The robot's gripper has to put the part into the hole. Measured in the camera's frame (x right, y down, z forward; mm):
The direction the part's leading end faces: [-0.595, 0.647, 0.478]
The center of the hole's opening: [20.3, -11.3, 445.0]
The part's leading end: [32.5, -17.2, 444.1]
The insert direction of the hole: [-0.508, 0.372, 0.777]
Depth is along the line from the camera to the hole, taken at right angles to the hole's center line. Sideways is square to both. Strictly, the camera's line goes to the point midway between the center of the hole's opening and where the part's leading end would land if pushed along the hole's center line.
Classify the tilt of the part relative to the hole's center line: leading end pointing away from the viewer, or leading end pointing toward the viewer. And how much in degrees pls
22° toward

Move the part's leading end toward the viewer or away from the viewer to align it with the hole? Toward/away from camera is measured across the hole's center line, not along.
toward

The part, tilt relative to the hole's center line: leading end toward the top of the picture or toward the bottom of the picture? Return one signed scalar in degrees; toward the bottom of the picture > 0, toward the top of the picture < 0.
10
